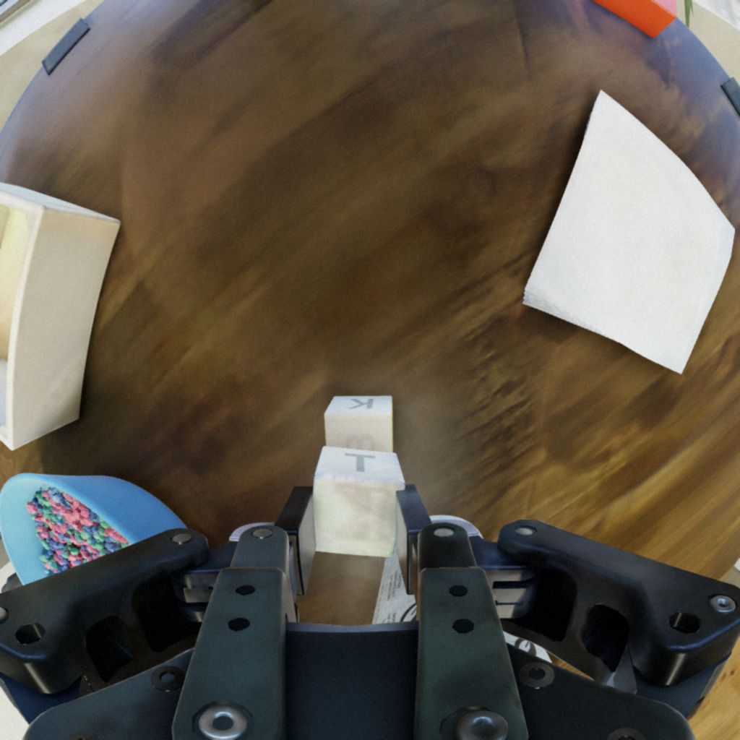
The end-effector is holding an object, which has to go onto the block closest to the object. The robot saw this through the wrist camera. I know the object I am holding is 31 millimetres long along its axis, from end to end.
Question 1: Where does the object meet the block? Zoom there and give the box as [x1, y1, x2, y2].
[240, 370, 450, 580]
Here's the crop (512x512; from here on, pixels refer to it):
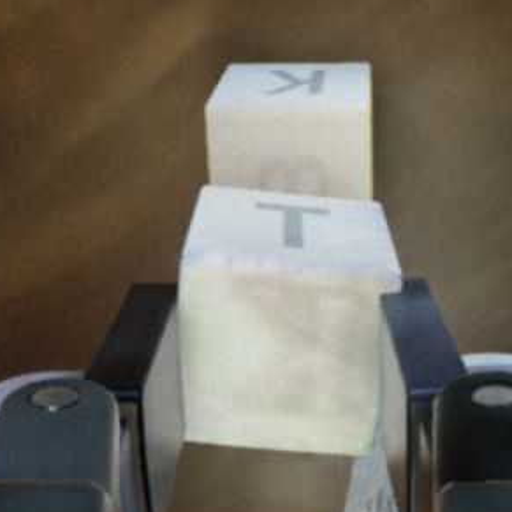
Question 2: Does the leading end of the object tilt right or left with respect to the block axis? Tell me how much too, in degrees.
Left, 4°
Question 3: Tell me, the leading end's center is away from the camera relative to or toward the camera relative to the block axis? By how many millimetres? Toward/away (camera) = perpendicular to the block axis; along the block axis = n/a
Away, 10.7 mm
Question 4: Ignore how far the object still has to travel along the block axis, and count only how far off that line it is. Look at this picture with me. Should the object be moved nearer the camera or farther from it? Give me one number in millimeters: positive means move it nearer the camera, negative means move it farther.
+10.7 mm
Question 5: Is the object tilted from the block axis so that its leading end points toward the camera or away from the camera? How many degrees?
Away, 6°
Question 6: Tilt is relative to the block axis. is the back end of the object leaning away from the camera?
no
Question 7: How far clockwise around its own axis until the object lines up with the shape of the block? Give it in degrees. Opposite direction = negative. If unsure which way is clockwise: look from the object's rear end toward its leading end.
-8
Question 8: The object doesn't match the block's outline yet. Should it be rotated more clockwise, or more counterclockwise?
It should be rotated more counterclockwise.
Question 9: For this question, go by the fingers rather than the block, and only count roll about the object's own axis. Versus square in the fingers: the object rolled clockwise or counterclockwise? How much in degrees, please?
Clockwise, 8°
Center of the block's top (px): (289, 182)
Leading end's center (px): (282, 275)
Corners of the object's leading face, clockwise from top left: (199, 182), (382, 200), (359, 359), (187, 343)
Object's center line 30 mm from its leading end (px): (282, 359)
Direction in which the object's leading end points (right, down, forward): [-0.04, -0.10, 0.99]
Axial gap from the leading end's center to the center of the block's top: 15.0 mm
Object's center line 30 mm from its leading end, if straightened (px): (263, 374)
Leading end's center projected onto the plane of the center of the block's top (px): (289, 237)
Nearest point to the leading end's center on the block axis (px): (282, 216)
